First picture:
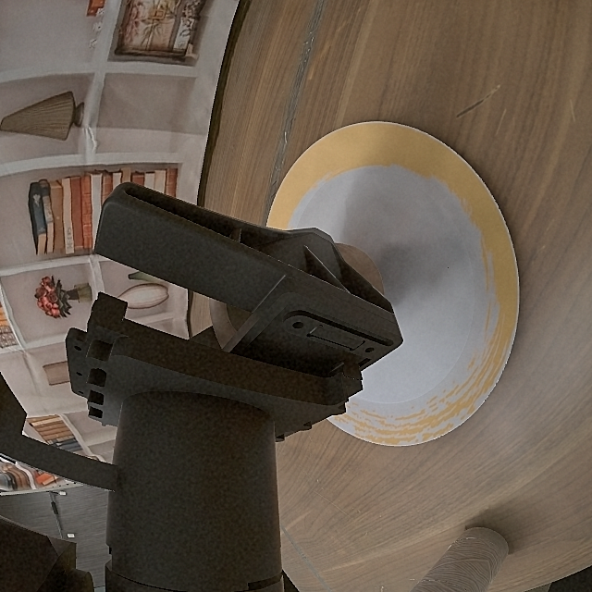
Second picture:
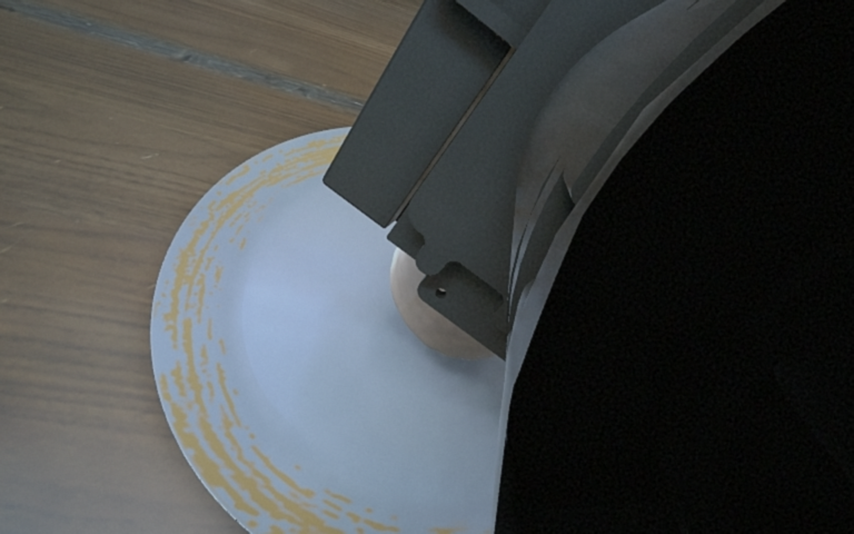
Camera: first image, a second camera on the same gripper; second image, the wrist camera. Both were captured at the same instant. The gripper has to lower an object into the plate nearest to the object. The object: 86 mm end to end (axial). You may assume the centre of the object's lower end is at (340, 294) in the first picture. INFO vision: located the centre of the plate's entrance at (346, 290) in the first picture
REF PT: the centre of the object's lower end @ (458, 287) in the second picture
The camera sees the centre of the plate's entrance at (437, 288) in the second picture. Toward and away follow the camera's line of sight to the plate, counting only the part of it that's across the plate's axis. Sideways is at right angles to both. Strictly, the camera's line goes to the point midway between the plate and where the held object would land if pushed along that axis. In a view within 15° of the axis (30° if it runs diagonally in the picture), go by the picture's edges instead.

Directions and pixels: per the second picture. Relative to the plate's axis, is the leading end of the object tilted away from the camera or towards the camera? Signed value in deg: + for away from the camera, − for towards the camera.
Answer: +3
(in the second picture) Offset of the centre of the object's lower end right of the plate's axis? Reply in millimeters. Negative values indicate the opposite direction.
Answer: +9
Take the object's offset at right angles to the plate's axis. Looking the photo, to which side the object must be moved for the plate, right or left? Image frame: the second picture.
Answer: Left
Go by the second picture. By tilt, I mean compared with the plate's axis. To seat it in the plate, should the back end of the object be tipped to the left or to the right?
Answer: left
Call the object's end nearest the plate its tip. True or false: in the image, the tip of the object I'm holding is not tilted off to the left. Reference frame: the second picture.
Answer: False
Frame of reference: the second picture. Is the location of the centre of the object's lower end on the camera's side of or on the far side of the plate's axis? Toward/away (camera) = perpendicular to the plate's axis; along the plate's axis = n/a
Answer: camera's side
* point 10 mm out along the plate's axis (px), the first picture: (337, 292)
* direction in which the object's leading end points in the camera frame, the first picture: [0.68, -0.07, 0.73]
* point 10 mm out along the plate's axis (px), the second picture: (442, 278)
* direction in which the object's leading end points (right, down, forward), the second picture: [-0.39, 0.42, 0.82]
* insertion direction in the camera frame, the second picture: [-0.26, 0.56, 0.79]
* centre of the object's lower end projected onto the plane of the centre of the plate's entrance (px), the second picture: (447, 306)
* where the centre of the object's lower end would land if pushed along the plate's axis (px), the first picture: (358, 291)
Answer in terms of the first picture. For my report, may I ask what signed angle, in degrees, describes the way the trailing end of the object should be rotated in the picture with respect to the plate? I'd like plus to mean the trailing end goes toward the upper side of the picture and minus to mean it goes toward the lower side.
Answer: -2°
